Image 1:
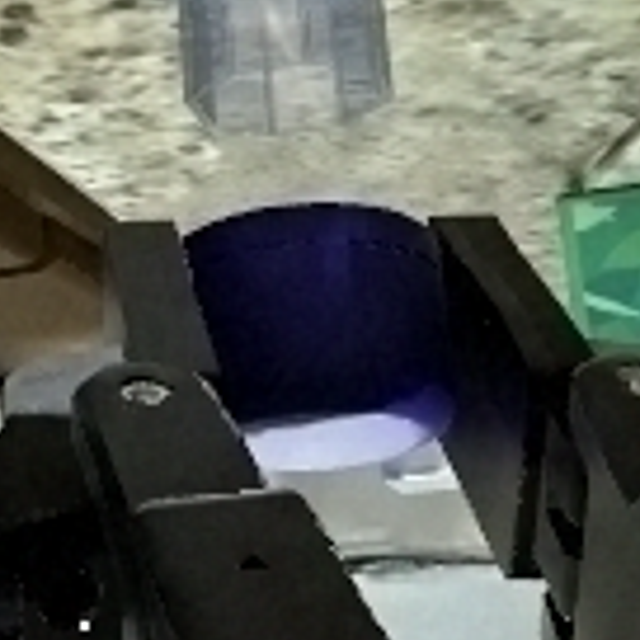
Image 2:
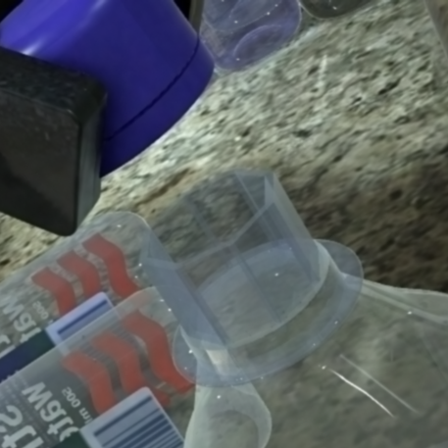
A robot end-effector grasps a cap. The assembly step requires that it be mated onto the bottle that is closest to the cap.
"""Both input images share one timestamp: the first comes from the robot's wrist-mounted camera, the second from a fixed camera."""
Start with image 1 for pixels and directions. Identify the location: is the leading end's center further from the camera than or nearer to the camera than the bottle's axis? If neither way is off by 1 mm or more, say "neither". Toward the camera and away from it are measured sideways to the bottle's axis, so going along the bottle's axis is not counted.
nearer
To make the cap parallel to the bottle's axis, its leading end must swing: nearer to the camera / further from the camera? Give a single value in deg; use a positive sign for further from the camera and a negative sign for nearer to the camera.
-6.1
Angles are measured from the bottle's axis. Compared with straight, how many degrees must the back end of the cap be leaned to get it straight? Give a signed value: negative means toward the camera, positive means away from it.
+6.1°
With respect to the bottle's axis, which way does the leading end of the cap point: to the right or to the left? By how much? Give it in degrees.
left, 0.4 degrees
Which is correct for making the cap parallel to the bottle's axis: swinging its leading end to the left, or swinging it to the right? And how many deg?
right, 0.4 degrees
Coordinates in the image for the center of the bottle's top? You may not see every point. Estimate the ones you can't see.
(289, 100)
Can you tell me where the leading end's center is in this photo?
(300, 256)
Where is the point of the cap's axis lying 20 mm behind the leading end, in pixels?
(316, 437)
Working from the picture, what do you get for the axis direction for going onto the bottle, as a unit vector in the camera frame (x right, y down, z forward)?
[-0.04, -0.95, 0.32]
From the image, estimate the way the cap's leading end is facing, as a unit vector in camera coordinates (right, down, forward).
[-0.03, -0.91, 0.42]
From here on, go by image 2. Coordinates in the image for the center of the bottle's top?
(205, 217)
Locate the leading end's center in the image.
(130, 121)
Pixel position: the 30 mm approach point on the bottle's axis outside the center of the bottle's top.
(100, 50)
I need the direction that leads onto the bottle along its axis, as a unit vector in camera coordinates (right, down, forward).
[0.51, 0.73, 0.45]
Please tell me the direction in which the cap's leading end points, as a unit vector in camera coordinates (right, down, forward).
[0.60, 0.70, 0.39]
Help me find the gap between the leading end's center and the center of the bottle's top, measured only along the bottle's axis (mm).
18.7 mm
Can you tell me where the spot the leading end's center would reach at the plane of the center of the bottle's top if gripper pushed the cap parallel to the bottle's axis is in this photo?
(194, 221)
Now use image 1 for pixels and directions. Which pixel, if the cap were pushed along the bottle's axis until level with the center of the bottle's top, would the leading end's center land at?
(287, 94)
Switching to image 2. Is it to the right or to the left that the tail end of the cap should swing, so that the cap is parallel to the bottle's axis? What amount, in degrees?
right, 5.2 degrees
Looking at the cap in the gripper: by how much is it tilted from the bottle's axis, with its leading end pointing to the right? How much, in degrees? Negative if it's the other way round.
5.2
